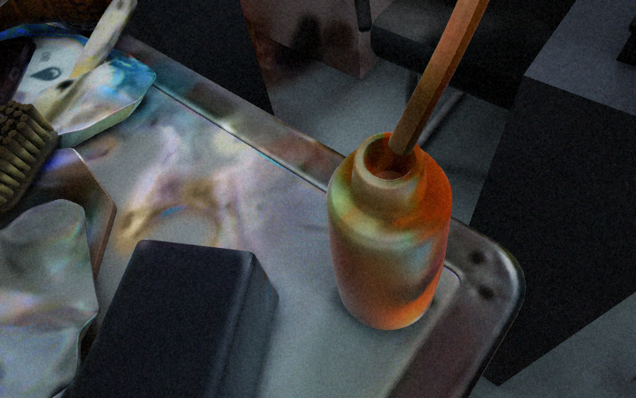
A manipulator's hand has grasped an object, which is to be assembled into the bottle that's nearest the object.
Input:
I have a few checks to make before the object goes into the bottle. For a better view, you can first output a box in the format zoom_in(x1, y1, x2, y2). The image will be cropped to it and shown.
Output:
zoom_in(280, 10, 470, 200)
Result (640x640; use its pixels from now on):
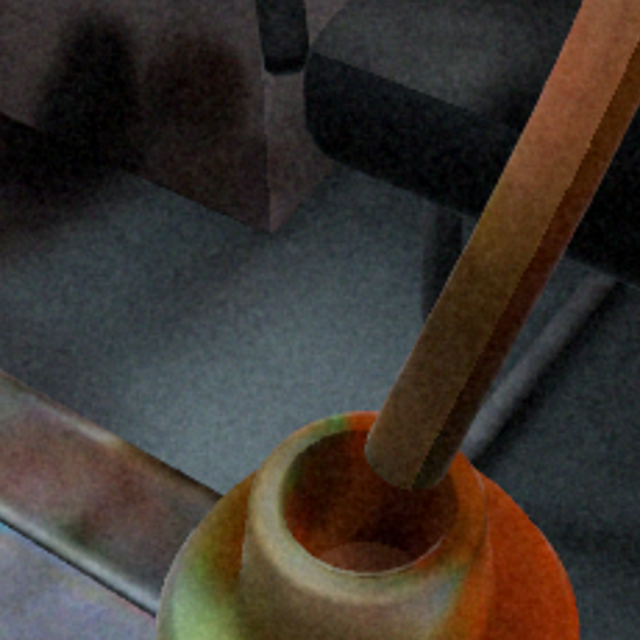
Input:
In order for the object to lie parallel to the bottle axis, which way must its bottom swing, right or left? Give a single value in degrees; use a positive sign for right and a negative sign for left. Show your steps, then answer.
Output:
Bottom at [402, 465]
30 mm back along its center line: [535, 136]
If it were straight, that would be at [420, 171]
The difference has a component of 116.1 px right
At about 16.02 px/mm, that's 116.1 / 16.02 = 7.2 mm
Its back end leans asin(7.2 / 30) = 14° that way, so its bottom points left
Final answer: 14
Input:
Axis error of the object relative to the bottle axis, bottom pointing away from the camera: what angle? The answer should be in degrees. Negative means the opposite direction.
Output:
-9
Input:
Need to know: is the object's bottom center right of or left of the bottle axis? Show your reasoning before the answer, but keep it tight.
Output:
Bottom at [402, 465], bottle at [366, 500]
Gap along the axis ≈ 7.0 mm
Pushed straight in, it lands at [399, 516]
Its miss has a component of 33.6 px right
Scale that way ≈ 11.93 px/mm
Offset = 33.6 / 11.93 = 2.8 mm
Final answer: Right
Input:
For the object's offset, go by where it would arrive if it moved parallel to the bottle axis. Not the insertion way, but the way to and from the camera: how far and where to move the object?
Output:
1.7 mm farther from the camera
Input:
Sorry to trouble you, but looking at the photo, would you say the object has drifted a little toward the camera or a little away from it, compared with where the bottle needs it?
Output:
toward
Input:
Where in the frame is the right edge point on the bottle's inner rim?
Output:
[454, 502]
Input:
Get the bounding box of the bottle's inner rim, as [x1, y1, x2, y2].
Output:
[283, 432, 452, 571]
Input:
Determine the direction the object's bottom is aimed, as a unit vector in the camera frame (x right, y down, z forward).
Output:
[-0.14, 0.62, 0.77]
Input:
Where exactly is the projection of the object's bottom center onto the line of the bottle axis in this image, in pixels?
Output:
[368, 448]
